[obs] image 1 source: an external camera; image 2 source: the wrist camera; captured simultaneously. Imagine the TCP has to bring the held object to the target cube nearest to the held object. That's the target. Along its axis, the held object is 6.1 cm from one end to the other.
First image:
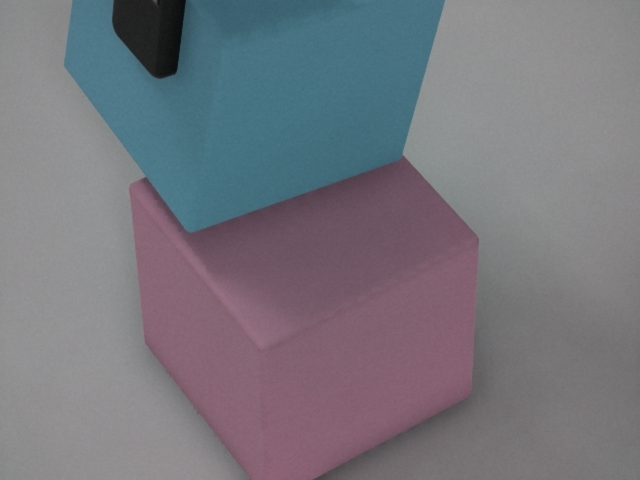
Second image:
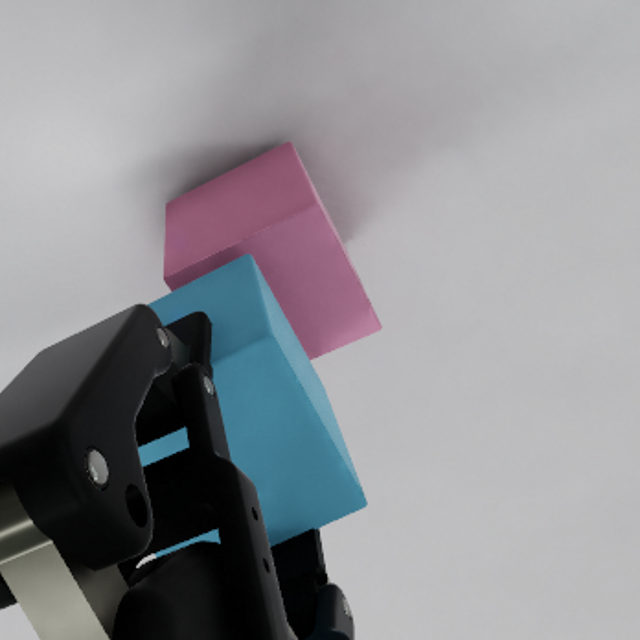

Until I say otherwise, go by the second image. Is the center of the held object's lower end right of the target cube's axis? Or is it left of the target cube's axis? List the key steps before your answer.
Leading end at x=213, y=357, target cube at x=275, y=305
Gap along the axis ≈ 10.3 mm
Pushed straight on, it lands at x=212, y=339
Its miss has a component of 67.9 px left
Scale that way ≈ 2.72 px/mm
Offset = 67.9 / 2.72 = 25.0 mm
Answer: Left

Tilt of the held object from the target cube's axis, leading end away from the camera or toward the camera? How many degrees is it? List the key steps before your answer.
Leading end at x=213, y=357
10 mm back along its center line: x=214, y=372
If it were straight, that would be at x=214, y=377
The difference has a component of 4.2 px toward the camera
At about 2.26 px/mm, that's 4.2 / 2.26 = 1.9 mm
Its rear end leans asin(1.9 / 10) = 11° that way, so its leading end points away from the camera
Answer: Away, 11 degrees

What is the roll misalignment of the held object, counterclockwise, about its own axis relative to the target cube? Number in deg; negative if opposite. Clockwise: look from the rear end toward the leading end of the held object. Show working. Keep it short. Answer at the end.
Across its leading end, its midline runs from x=141, y=393 to x=288, y=321
Matched to the target cube, that would run from x=141, y=393 to x=288, y=320
So it's rolled about 0°
Answer: 0

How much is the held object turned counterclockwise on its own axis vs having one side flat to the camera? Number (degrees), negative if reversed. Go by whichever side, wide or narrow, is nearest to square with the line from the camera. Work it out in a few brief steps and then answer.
Across its leading end, its midline runs from x=141, y=393 to x=288, y=321
Square to the camera, that would run from x=130, y=364 to x=297, y=351
So it's rolled about 24° counterclockwise
Answer: 24

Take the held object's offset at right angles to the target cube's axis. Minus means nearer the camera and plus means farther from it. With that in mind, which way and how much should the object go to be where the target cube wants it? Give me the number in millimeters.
-11.4 mm

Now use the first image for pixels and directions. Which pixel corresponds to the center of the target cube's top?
x=302, y=209

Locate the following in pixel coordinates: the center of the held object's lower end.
x=231, y=113

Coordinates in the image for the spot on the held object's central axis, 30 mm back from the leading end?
x=250, y=21

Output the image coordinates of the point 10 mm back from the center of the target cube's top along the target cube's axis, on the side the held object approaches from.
x=301, y=181

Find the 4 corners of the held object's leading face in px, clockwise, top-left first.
x=60, y=65, x=271, y=1, x=403, y=161, x=187, y=236

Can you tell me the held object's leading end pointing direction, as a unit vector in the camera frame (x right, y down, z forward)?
[-0.17, 0.67, 0.72]

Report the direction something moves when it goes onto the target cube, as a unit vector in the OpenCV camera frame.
[0.01, 0.66, 0.75]

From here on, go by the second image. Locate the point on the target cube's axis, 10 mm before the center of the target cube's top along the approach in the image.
x=279, y=322

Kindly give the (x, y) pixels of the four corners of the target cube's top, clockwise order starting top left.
x=160, y=278, x=318, y=202, x=384, y=331, x=238, y=393

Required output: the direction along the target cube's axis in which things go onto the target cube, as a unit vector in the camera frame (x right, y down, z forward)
[-0.02, -0.45, 0.89]

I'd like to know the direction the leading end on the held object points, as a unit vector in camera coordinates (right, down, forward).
[-0.01, -0.28, 0.96]

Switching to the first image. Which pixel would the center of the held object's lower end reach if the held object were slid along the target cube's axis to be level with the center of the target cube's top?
x=233, y=143

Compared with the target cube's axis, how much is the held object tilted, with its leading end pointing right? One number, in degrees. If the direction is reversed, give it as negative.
-11

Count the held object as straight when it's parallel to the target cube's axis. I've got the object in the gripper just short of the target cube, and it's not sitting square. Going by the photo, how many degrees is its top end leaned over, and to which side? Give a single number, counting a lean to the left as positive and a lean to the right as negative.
-11°

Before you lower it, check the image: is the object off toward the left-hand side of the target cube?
Yes
